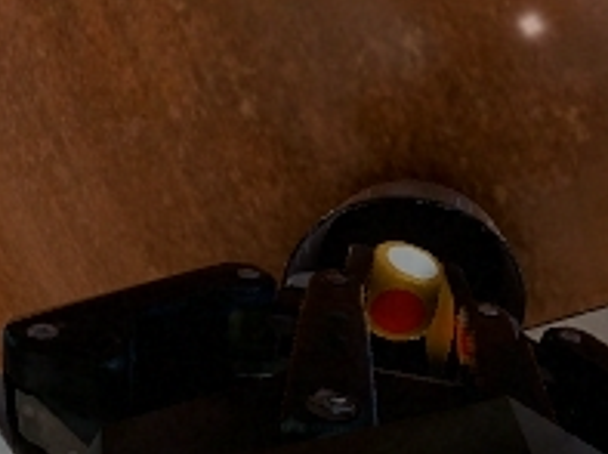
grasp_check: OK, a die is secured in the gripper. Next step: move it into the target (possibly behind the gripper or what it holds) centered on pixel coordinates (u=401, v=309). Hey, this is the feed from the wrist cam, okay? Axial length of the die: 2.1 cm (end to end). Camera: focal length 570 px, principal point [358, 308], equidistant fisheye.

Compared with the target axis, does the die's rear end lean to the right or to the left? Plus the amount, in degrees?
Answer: 4.9° right
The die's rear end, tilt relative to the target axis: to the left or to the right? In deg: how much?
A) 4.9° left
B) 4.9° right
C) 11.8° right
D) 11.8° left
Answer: B
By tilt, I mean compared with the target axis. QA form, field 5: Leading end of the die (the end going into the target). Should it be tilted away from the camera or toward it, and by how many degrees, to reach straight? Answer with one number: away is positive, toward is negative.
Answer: 5.1°
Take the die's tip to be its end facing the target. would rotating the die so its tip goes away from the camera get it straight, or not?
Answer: yes
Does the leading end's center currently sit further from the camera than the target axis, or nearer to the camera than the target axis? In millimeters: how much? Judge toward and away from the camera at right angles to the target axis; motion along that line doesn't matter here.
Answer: 21 mm nearer
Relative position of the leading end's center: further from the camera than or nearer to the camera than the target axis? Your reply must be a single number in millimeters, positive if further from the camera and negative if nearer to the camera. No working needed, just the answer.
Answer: -21
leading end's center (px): [401, 271]
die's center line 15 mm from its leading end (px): [399, 298]
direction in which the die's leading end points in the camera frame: [0.10, -0.56, 0.82]
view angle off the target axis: 29.0°
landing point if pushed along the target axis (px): [405, 253]
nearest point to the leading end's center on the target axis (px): [396, 330]
